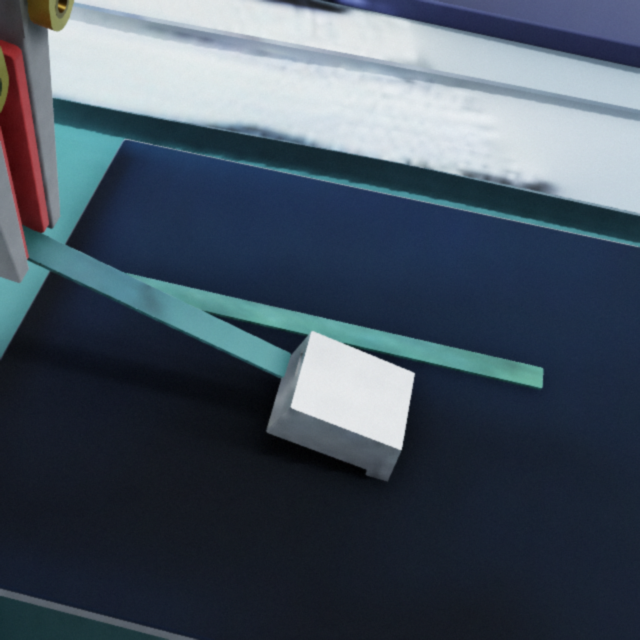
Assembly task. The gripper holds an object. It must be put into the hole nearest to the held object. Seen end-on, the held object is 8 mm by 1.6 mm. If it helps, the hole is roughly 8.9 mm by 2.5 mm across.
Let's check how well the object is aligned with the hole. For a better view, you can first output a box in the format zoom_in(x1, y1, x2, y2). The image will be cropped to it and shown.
zoom_in(200, 310, 320, 430)
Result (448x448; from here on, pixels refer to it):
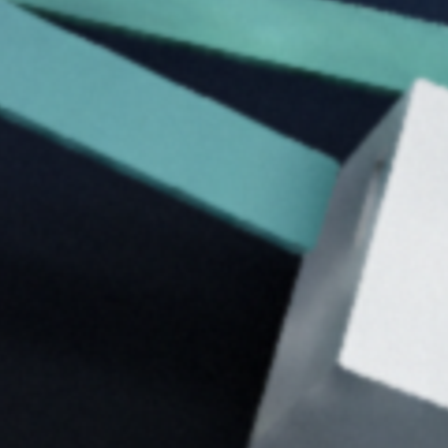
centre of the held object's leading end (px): (323, 210)
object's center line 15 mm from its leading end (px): (151, 128)
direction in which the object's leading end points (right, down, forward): [0.85, 0.43, 0.30]
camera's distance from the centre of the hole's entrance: 18.9 cm
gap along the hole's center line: 2 mm
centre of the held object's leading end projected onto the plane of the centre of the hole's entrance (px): (349, 220)
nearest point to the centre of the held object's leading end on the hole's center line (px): (343, 189)
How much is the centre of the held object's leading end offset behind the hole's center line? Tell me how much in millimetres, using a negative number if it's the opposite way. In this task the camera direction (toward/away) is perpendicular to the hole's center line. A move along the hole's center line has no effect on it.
4
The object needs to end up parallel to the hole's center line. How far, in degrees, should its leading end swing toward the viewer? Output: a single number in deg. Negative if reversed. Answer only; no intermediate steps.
6
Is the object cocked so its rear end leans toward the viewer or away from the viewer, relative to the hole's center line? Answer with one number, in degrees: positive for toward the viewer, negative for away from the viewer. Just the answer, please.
6
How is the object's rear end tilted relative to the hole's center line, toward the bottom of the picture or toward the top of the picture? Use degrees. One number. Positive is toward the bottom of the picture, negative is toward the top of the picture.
-4
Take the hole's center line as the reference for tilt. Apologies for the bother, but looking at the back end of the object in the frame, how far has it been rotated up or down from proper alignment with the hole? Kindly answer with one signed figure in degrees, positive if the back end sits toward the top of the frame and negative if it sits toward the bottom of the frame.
+4°
